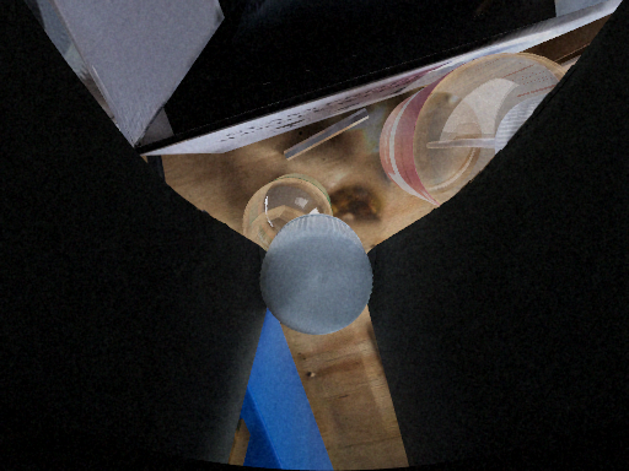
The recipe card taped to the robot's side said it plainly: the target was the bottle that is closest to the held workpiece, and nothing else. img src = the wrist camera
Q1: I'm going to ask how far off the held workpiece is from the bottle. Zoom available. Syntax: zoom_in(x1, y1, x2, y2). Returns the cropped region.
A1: zoom_in(190, 160, 440, 410)
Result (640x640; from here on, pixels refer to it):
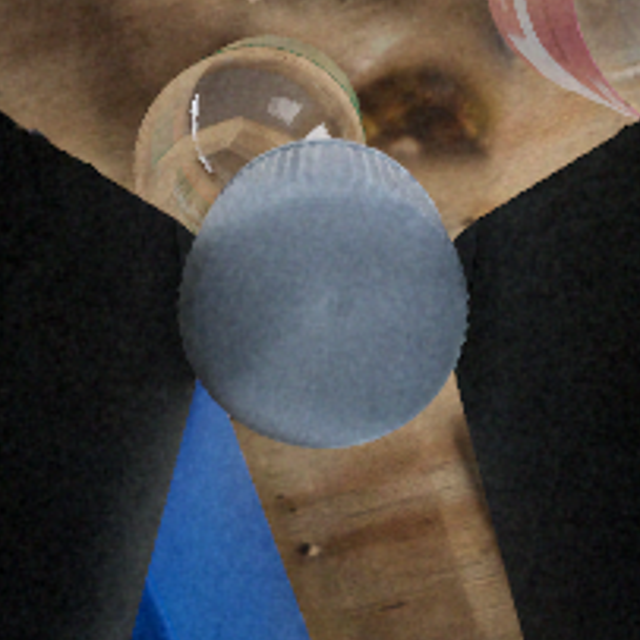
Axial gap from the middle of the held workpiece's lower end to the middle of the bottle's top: 0.0100 m
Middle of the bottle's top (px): x=222, y=229
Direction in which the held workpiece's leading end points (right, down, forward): [0.01, -0.22, 0.97]
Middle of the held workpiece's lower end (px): x=323, y=256
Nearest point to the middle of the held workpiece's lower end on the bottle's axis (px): x=213, y=250
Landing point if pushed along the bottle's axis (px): x=323, y=234
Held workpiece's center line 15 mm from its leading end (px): x=323, y=294
